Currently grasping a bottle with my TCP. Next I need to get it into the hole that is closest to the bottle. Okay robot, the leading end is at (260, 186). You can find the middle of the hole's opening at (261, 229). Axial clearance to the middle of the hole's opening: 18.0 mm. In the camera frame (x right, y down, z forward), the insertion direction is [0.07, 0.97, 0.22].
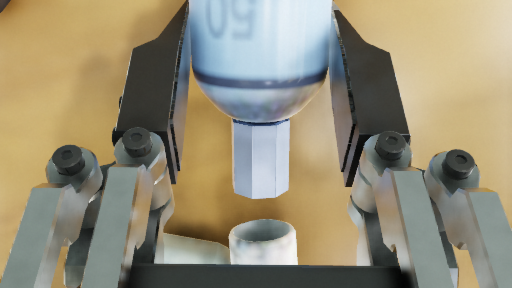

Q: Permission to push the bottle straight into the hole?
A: Not yet. Swing the bottle's back end 4 deg left and 7 deg away from the camera, pivoting on its leading end. Shift the bottle 9.6 mm away from the camera. Then guide it straight in.
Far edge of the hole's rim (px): (261, 219)
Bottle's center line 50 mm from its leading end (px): (260, 20)
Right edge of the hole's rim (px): (290, 227)
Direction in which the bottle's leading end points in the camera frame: [0.00, 0.94, 0.33]
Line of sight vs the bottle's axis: 66 deg
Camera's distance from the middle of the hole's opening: 17.7 cm
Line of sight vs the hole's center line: 68 deg
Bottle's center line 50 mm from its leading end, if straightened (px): (248, 20)
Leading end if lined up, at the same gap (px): (258, 178)
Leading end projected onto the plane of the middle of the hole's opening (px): (264, 241)
